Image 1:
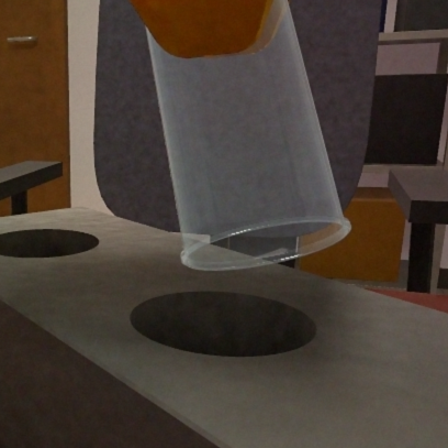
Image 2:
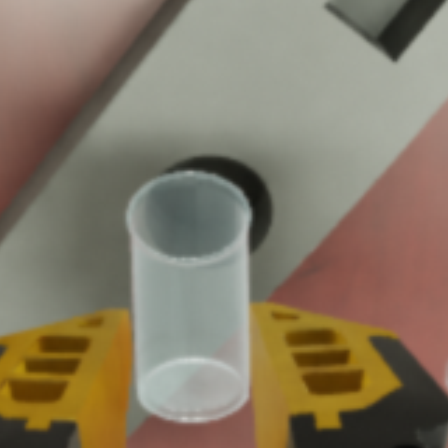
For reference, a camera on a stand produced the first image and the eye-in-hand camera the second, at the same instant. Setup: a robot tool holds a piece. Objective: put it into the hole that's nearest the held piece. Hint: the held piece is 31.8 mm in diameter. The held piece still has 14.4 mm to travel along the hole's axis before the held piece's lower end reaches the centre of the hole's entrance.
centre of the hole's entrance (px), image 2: (208, 213)
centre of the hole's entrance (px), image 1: (219, 319)
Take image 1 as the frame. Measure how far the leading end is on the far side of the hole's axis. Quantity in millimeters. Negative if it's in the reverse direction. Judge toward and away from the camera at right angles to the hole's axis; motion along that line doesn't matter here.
4.6
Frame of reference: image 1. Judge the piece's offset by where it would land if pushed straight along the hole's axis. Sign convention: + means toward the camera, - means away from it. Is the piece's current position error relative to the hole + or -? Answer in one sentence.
The error is -.
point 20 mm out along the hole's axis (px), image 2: (210, 250)
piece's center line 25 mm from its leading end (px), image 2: (190, 288)
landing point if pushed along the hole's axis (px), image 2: (188, 192)
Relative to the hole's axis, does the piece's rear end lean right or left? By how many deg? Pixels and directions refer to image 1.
14.6 deg left
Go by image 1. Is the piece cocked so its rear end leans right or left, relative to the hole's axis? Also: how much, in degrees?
14.6 deg left
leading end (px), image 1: (262, 245)
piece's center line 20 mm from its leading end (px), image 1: (241, 144)
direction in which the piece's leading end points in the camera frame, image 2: [-0.01, -0.49, 0.87]
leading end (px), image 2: (188, 217)
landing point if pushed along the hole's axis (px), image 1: (257, 314)
